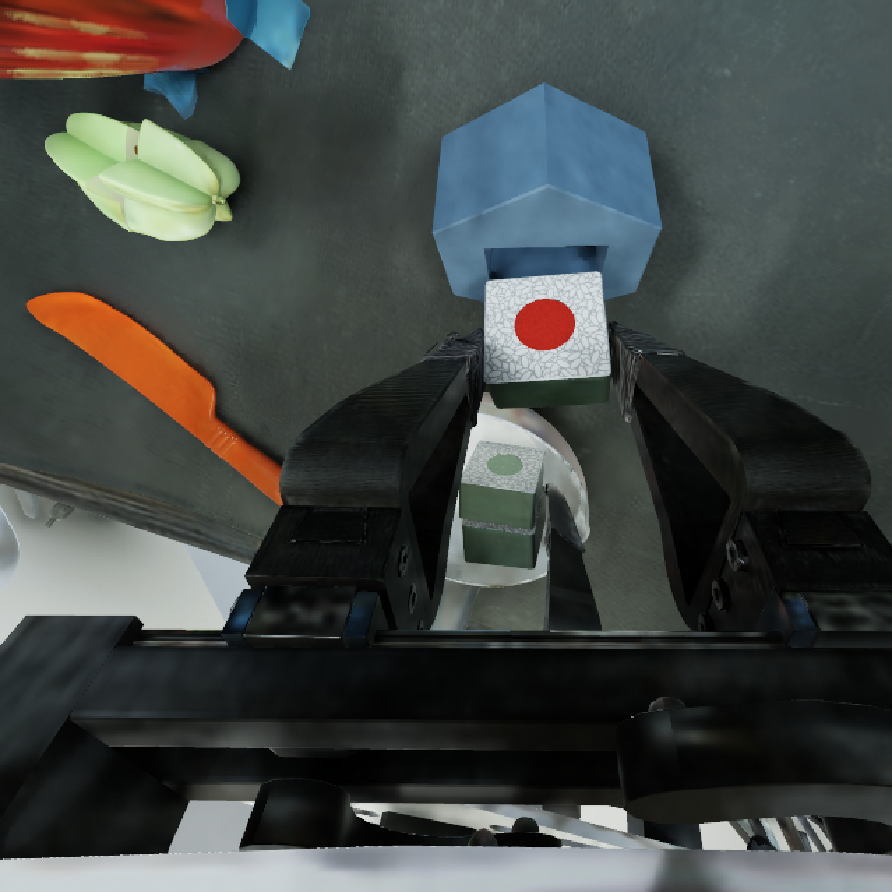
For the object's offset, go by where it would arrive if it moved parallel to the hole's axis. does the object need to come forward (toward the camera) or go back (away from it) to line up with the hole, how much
forward, 5.2 mm
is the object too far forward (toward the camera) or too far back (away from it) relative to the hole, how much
too far back, 5.2 mm
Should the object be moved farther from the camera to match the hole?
No
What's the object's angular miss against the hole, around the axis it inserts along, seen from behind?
5 degrees counterclockwise
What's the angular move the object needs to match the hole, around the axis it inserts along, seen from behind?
5 degrees clockwise
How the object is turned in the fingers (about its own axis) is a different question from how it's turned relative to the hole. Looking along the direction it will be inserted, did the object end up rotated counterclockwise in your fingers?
Yes
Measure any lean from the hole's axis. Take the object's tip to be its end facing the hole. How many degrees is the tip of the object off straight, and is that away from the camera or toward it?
7°, away from the camera
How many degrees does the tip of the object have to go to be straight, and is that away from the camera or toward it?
7°, toward the camera
